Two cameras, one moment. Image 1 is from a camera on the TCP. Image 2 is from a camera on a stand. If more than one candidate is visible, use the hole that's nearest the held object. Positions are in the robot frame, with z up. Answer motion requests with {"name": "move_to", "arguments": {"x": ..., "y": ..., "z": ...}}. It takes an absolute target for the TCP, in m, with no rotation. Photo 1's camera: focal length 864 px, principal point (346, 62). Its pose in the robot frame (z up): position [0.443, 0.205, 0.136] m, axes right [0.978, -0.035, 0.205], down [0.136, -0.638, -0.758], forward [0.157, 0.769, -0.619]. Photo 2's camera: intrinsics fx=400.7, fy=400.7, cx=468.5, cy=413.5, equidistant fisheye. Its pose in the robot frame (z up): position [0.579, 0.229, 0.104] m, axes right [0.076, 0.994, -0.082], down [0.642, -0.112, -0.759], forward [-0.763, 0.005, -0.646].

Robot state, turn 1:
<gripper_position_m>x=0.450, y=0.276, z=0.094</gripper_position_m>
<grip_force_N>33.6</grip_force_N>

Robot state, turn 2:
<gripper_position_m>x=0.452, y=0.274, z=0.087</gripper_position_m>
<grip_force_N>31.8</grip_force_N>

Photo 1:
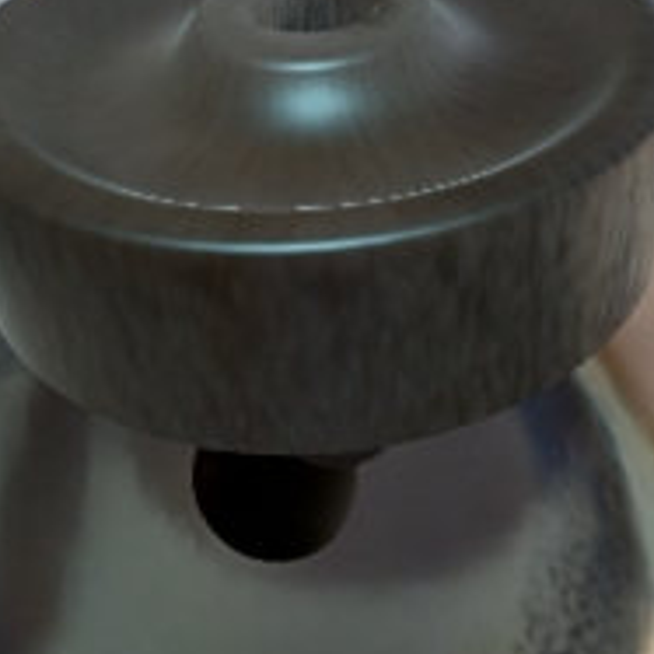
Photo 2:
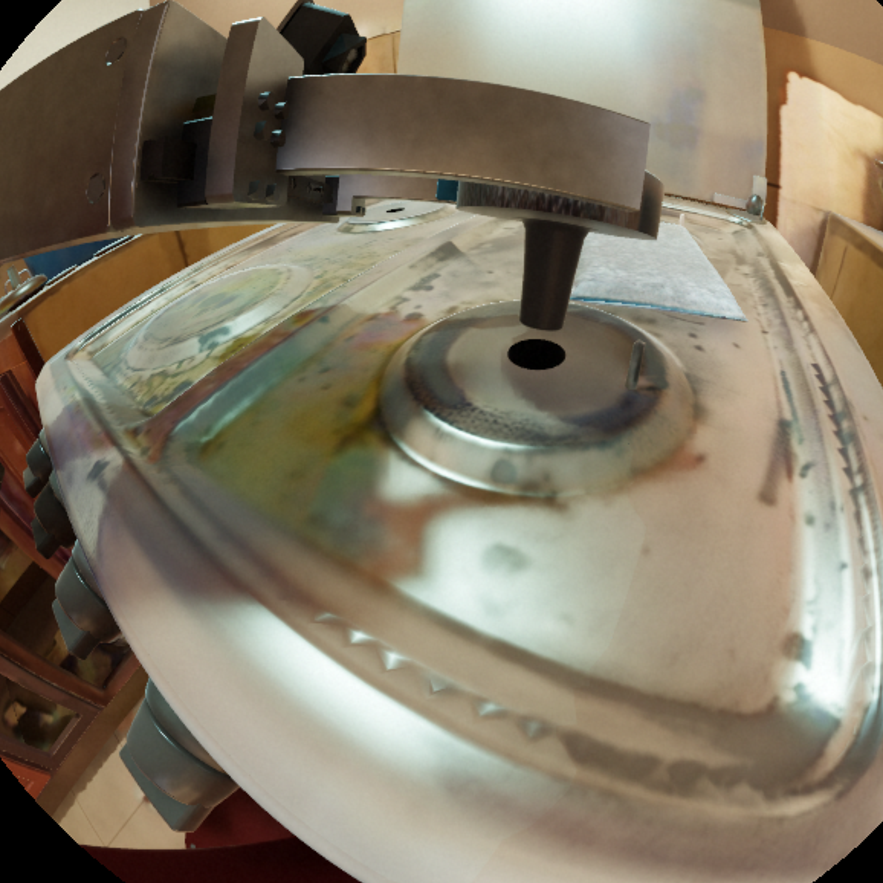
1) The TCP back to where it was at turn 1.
{"name": "move_to", "arguments": {"x": 0.450, "y": 0.276, "z": 0.094}}
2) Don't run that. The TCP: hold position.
{"name": "move_to", "arguments": {"x": 0.452, "y": 0.274, "z": 0.087}}
